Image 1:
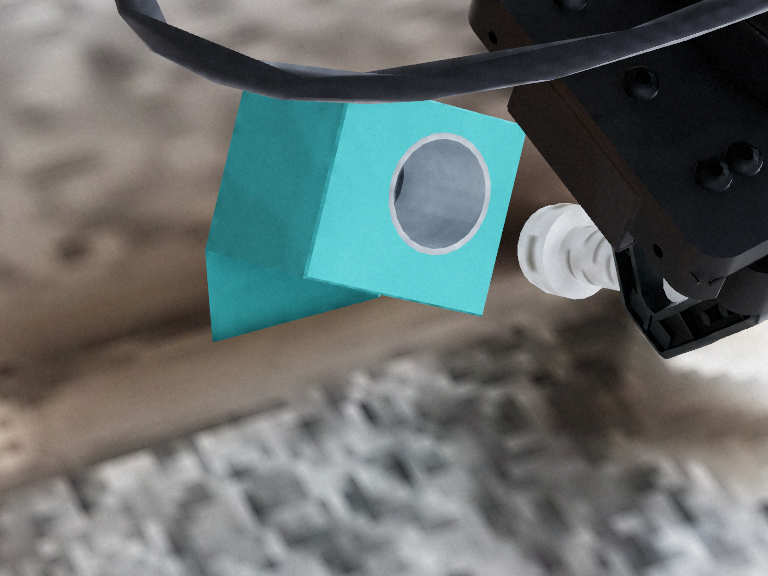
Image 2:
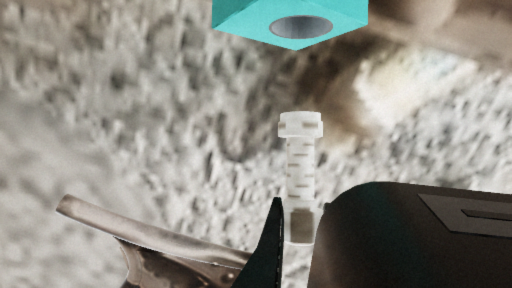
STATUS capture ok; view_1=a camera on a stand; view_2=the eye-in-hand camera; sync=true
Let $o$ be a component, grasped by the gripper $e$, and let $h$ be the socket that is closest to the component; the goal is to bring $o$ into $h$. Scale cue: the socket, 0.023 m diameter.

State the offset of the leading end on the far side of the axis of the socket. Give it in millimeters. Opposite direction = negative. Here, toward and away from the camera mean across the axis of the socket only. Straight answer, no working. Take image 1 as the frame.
5.7

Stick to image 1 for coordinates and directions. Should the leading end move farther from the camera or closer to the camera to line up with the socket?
Closer

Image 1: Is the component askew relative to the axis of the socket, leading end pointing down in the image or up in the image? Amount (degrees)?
1.2° down

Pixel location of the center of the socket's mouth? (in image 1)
(440, 194)

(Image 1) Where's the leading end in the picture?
(550, 246)

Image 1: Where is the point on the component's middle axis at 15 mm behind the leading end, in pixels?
(596, 255)

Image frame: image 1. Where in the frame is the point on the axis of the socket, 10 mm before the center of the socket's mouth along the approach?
(467, 200)

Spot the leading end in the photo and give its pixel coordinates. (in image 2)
(300, 113)

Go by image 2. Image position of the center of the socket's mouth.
(300, 28)

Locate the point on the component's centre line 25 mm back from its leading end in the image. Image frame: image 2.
(300, 172)

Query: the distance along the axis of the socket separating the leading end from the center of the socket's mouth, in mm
33.3

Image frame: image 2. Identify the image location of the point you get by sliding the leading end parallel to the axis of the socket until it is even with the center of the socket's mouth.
(301, 35)

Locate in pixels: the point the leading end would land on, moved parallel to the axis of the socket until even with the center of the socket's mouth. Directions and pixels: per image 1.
(456, 224)

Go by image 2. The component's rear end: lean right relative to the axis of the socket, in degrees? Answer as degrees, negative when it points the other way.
0.9

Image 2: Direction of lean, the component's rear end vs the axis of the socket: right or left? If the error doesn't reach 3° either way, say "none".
none

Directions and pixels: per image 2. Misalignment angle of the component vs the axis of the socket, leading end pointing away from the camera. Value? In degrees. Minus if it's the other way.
0.8

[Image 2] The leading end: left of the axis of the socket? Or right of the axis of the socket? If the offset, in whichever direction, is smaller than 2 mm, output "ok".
ok
